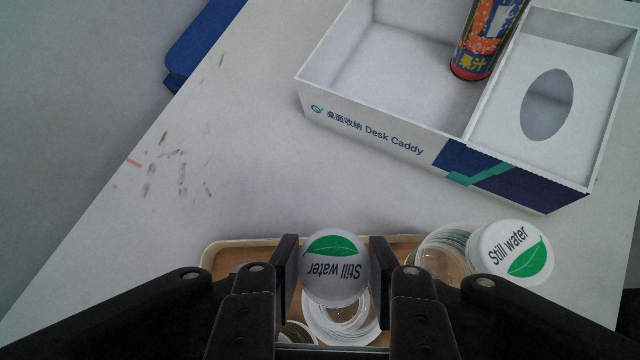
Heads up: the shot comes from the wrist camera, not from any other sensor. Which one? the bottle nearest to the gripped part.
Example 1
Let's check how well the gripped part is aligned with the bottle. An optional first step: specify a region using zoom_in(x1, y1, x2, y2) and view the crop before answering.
zoom_in(230, 160, 420, 350)
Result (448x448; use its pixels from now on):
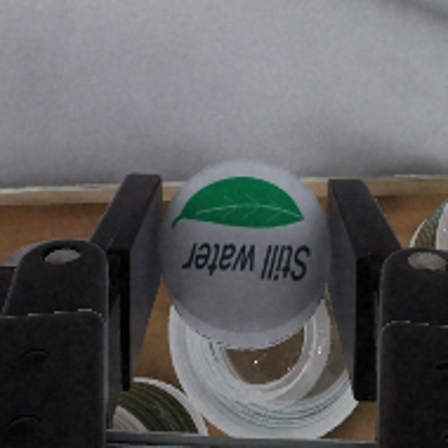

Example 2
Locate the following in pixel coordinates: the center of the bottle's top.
(249, 330)

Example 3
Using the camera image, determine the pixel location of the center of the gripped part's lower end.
(244, 261)

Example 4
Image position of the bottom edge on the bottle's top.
(250, 403)

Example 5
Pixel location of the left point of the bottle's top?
(185, 330)

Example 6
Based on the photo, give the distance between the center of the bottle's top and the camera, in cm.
14.7 cm

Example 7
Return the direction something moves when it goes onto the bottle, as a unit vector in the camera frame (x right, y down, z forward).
[0.14, 0.37, 0.92]

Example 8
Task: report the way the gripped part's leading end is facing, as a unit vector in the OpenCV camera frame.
[0.05, 0.52, 0.85]

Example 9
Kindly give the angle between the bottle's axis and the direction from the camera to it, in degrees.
5.3

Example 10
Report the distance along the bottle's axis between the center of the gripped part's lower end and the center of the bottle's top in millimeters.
Unclear from nearly end-on: probably 0 to 13 mm. A side view would help.

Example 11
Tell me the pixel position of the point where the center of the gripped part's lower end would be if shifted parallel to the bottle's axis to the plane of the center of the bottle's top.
(246, 263)

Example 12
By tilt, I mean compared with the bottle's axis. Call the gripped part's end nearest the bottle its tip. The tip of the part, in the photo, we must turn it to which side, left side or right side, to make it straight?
right

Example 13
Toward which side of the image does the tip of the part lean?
Left

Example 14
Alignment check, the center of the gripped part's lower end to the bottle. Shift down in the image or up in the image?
Down

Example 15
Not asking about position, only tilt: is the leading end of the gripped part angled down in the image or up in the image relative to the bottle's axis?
Down

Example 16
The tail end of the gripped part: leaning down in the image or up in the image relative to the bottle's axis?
Up

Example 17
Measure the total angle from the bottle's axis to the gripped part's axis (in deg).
10.8
